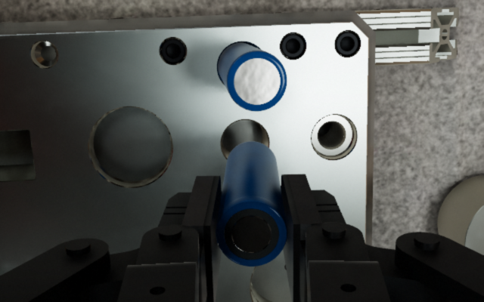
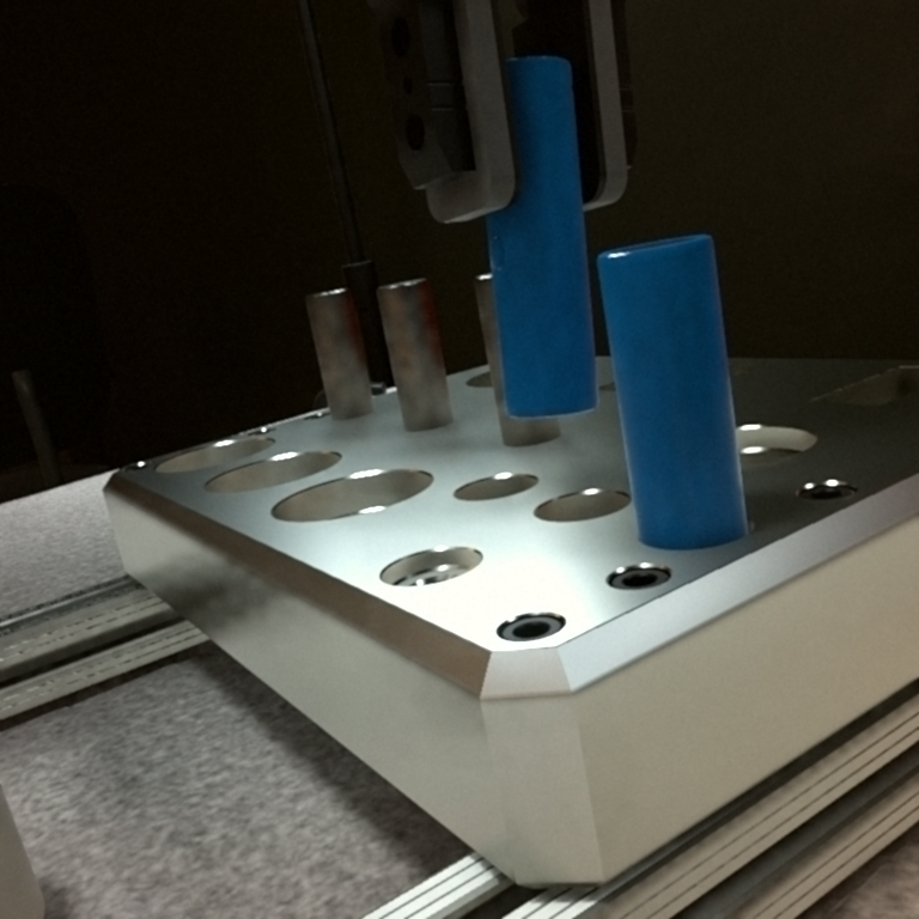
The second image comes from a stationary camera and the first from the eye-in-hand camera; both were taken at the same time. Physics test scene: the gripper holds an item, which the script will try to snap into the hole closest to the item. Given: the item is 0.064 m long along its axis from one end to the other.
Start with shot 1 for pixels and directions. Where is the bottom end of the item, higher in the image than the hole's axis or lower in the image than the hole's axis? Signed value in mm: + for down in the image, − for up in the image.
3.9

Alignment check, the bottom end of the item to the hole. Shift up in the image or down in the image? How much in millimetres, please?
Up, 3.9 mm

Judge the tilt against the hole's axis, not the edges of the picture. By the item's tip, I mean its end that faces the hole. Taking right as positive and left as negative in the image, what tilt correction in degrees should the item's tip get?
-6°

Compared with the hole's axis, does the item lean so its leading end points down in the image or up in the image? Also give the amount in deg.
Up, 1°

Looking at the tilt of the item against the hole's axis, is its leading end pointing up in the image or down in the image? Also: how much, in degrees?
Up, 1°
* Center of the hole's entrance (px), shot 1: (245, 143)
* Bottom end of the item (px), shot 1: (251, 164)
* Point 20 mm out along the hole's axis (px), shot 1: (250, 155)
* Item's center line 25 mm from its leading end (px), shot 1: (251, 186)
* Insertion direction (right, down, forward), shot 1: [-0.09, -0.23, 0.97]
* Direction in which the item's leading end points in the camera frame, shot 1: [0.02, -0.25, 0.97]
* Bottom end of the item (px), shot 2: (552, 411)
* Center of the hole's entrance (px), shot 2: (582, 505)
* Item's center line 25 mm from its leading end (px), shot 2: (540, 281)
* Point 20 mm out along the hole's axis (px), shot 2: (565, 406)
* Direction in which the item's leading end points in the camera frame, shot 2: [0.11, 0.98, 0.16]
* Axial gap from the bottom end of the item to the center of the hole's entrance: 18.9 mm
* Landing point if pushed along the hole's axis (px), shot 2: (568, 503)
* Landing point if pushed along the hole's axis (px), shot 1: (246, 153)

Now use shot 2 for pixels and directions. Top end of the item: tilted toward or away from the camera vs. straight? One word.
away

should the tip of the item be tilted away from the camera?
yes
